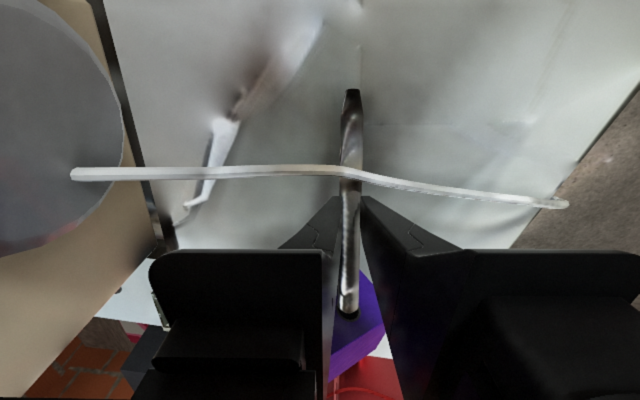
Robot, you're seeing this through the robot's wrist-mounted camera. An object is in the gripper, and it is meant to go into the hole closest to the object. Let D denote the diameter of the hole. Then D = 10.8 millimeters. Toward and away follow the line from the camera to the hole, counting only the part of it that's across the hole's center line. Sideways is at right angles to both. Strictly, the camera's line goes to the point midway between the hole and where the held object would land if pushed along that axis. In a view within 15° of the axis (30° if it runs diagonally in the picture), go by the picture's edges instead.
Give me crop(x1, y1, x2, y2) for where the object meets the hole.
crop(290, 220, 410, 340)
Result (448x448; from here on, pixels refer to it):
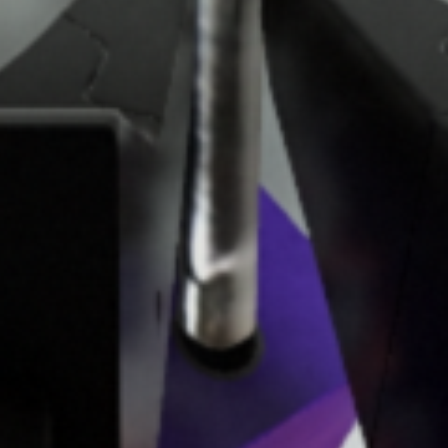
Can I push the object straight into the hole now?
Not yet. Tilt the object's tail end 19 deg right and 19 deg closer to the camera, pivoting on its leading end. Move the object 5 mm farther from the camera. Then slide it straight in.
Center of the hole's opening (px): [218, 334]
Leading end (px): [216, 334]
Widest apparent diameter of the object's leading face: 69 px
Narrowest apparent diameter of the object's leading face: 40 px
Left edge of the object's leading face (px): [183, 327]
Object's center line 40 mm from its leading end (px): [222, 38]
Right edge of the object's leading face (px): [250, 341]
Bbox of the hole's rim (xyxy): [180, 299, 256, 372]
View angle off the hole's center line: 36 deg
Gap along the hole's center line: 7 mm
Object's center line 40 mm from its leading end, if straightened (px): [305, 120]
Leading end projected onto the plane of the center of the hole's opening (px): [204, 363]
